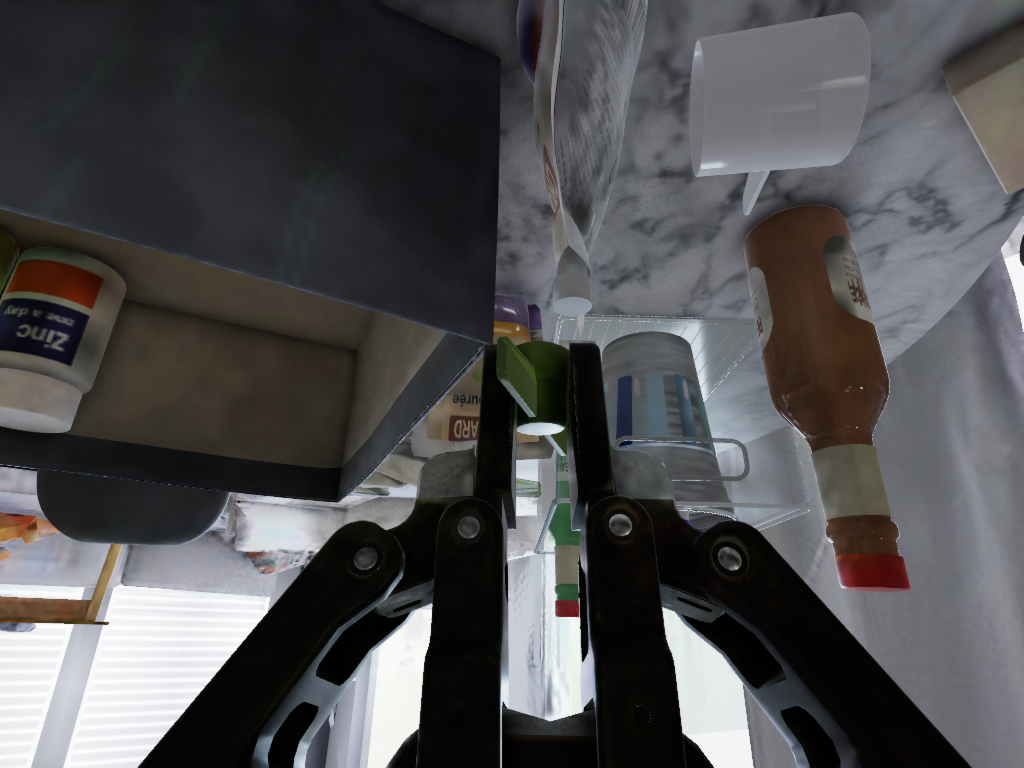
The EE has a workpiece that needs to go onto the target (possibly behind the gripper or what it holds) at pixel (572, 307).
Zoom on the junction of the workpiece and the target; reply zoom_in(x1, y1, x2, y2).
zoom_in(450, 290, 640, 480)
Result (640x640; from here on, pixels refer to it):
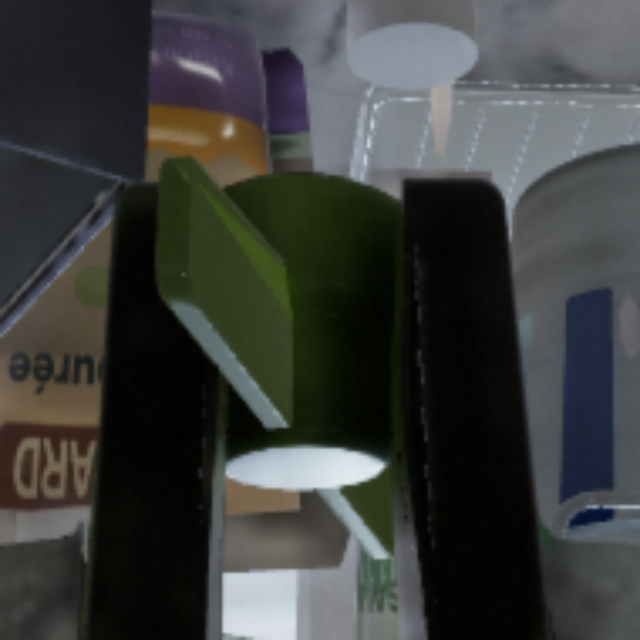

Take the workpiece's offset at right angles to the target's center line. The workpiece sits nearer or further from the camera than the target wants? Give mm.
Further, 3 mm.

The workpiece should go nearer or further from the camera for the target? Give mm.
Nearer, 3 mm.
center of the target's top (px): (412, 57)
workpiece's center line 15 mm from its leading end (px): (297, 396)
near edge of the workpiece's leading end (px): (292, 157)
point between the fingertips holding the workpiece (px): (300, 261)
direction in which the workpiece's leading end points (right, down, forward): [0.01, -0.93, 0.36]
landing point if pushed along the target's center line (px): (297, 82)
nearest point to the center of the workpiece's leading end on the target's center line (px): (415, 185)
